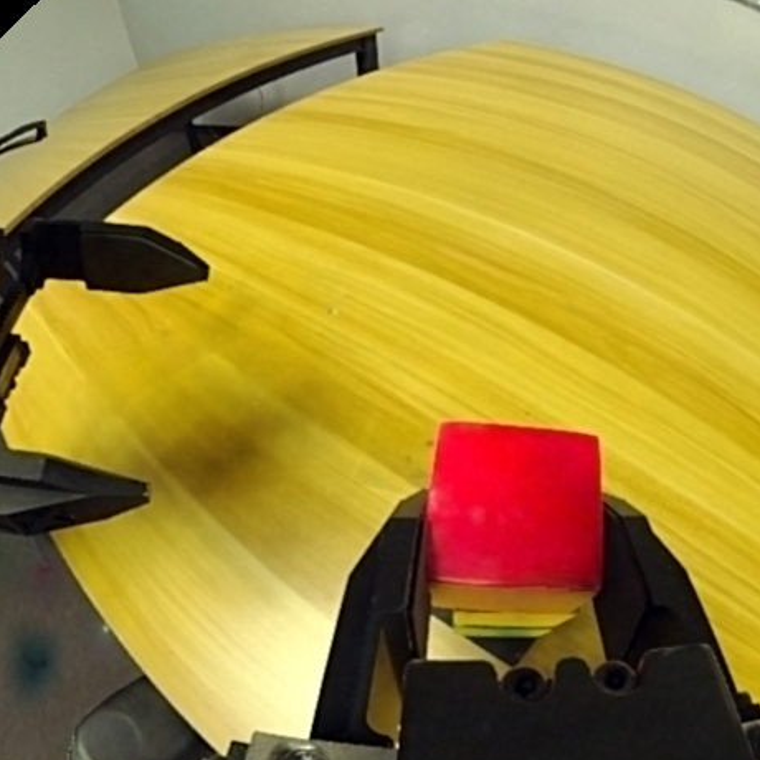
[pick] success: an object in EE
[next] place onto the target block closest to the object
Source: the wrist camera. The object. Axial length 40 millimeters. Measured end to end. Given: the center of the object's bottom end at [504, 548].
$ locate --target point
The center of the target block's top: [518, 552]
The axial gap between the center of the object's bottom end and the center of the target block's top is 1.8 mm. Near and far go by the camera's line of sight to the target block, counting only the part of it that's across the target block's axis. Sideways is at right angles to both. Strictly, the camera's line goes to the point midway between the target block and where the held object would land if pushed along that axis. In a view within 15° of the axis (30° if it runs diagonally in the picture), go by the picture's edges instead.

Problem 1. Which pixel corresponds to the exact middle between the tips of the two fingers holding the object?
[504, 506]
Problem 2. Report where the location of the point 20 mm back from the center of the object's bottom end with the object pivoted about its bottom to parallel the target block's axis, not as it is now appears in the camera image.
[511, 528]
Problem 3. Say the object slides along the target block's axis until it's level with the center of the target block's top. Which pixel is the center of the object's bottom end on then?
[503, 549]
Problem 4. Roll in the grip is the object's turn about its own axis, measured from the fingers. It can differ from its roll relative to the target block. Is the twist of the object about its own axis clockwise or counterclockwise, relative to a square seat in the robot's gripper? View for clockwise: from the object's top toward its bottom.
clockwise
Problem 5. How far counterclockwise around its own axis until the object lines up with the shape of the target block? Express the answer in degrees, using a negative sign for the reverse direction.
4
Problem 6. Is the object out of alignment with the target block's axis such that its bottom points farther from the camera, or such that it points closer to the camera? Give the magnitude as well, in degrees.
1 deg farther
